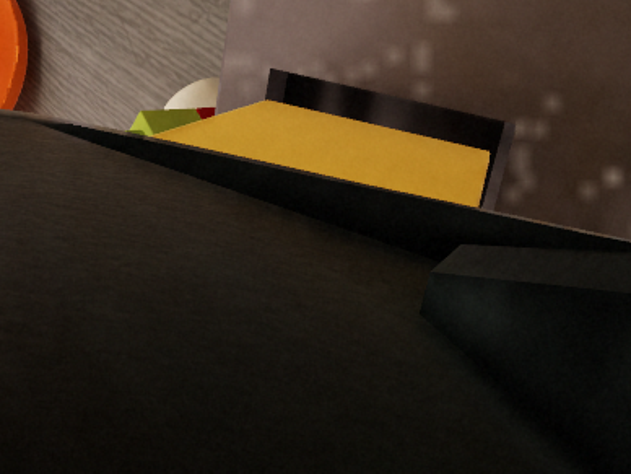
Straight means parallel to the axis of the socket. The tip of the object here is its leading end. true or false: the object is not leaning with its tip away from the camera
false
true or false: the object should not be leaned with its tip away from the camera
true
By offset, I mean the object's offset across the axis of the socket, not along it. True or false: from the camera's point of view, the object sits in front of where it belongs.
False
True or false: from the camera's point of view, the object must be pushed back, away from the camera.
False
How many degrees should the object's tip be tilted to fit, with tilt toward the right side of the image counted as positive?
-6.3°
